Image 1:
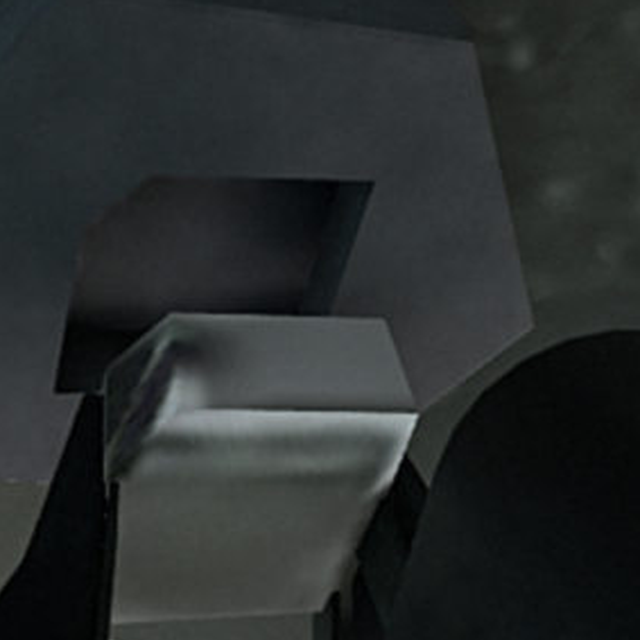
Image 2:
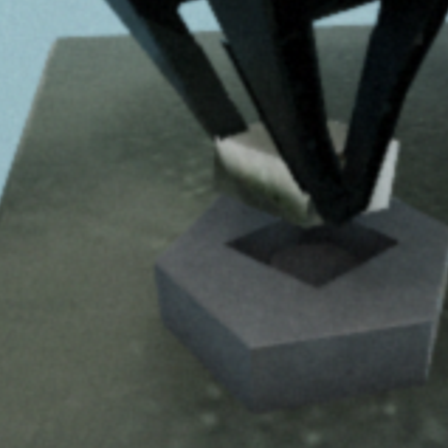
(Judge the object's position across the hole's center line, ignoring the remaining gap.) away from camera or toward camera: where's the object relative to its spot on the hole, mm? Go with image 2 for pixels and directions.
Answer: toward camera, 6.1 mm
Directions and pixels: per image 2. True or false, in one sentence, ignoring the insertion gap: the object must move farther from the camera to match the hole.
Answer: True, it must move farther from the camera.
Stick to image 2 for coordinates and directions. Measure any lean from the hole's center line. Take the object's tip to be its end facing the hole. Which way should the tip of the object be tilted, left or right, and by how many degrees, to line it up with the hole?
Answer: Right, 6 degrees
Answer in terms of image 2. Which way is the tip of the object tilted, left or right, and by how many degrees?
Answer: Left, 6 degrees
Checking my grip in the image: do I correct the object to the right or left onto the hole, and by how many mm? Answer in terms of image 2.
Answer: Right, 3.5 mm
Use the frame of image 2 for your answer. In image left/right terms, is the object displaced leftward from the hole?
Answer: Yes
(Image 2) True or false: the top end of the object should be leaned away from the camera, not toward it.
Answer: False
